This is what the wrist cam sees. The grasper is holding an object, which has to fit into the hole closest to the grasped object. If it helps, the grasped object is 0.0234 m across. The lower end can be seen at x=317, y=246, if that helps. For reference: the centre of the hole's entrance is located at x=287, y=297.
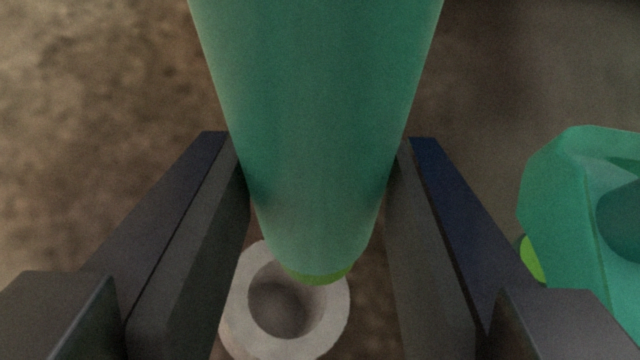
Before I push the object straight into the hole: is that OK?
No. Tilt the object's upper end 12° right, pivoting on its lower end. Move the object 1.6 mm left and 6.6 mm down in the image. Then guide it straight in.
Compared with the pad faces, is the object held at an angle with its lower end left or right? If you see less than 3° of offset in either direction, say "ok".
ok
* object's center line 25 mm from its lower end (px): x=316, y=209
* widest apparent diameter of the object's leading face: 82 px
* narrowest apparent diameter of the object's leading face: 78 px
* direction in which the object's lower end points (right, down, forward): [0.00, 0.41, 0.91]
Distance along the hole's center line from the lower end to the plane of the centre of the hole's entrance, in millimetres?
Hard to tell from nearly end-on: about 25 to 41 mm. A look from the side would settle it.
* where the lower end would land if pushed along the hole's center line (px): x=293, y=275
